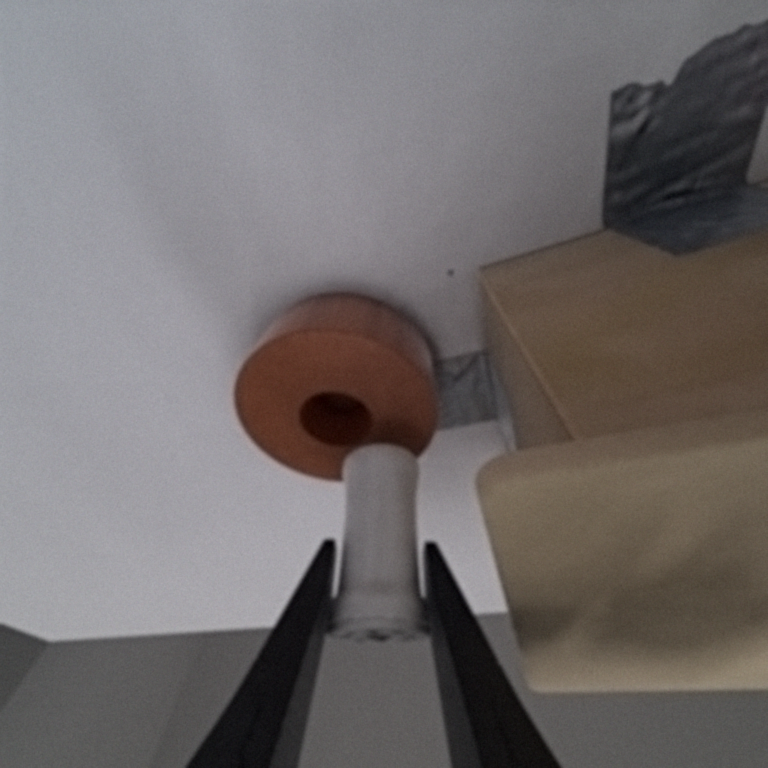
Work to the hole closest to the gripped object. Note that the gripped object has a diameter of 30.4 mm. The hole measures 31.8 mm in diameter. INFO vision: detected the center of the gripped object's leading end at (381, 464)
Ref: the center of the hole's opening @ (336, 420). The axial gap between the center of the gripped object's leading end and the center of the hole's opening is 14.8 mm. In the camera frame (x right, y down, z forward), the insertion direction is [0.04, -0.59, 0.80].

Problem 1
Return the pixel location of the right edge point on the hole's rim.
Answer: (372, 426)
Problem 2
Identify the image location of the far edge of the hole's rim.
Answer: (333, 446)
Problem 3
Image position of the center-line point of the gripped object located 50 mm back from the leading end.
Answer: (378, 613)
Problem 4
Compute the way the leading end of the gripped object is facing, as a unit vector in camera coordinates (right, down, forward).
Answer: [0.01, -0.71, 0.71]
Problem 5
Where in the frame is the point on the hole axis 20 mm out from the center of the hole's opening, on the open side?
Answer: (327, 457)
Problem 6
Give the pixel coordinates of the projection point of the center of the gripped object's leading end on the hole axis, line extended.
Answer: (329, 446)
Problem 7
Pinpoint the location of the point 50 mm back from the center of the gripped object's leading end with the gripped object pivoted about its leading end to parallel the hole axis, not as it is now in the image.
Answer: (372, 605)
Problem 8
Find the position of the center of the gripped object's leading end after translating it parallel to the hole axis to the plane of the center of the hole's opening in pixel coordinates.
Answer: (383, 437)
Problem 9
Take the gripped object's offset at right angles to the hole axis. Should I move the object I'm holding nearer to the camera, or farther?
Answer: I should move it nearer.
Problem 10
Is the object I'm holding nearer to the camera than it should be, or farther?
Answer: It's farther than it should be.
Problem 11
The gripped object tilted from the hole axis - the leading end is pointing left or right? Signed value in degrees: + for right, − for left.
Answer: -3
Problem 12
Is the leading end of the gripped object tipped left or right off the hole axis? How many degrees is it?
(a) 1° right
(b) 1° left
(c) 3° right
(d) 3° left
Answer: d
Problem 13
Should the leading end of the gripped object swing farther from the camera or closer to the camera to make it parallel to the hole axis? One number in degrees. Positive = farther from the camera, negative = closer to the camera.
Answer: +8
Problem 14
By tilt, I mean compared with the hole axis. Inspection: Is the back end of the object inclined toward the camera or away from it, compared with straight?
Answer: The back end is inclined 8° away from the camera.
